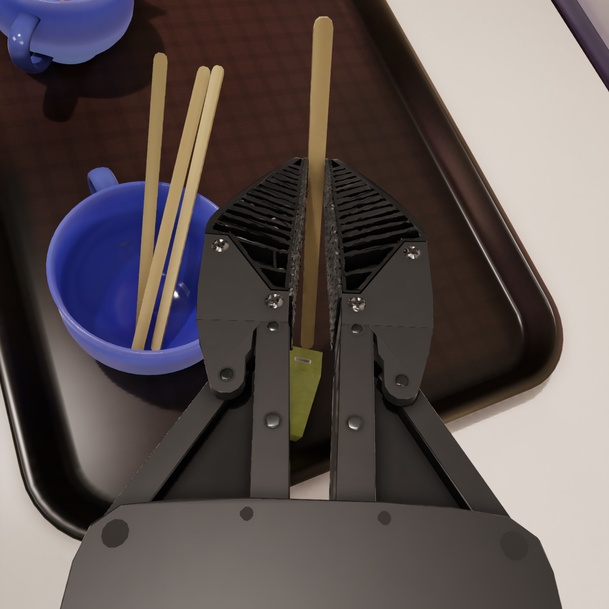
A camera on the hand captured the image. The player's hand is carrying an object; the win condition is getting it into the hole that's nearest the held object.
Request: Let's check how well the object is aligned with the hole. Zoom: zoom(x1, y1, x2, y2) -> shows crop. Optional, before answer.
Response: zoom(260, 280, 360, 380)
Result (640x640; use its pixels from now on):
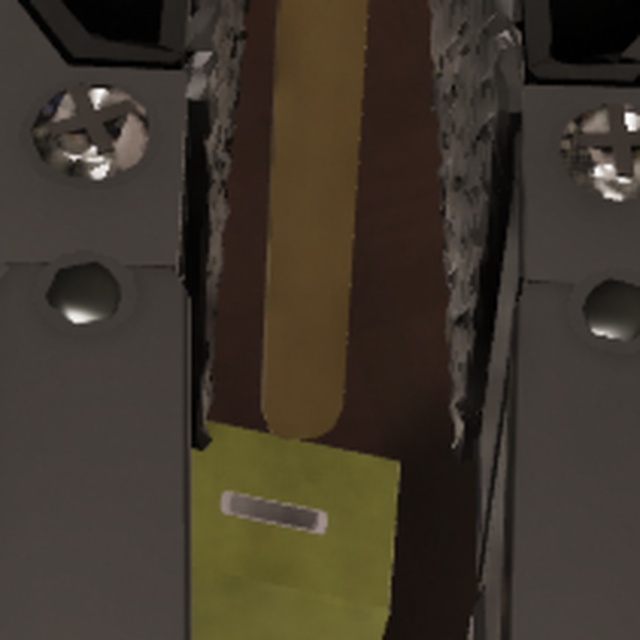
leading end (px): [300, 432]
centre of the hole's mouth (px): [273, 512]
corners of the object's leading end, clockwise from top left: [264, 429], [333, 422], [336, 436], [267, 443]
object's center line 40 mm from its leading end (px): [322, 11]
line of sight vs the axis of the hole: 50 degrees
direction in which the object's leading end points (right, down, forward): [-0.03, 0.73, 0.68]
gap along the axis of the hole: 8 mm
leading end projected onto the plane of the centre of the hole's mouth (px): [278, 516]
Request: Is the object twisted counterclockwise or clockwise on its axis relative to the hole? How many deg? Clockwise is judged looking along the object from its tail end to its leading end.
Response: counterclockwise, 14 degrees
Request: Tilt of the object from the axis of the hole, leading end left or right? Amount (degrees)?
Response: right, 8 degrees
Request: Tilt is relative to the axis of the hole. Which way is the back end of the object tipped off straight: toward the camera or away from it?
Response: The back end is tipped toward the camera.
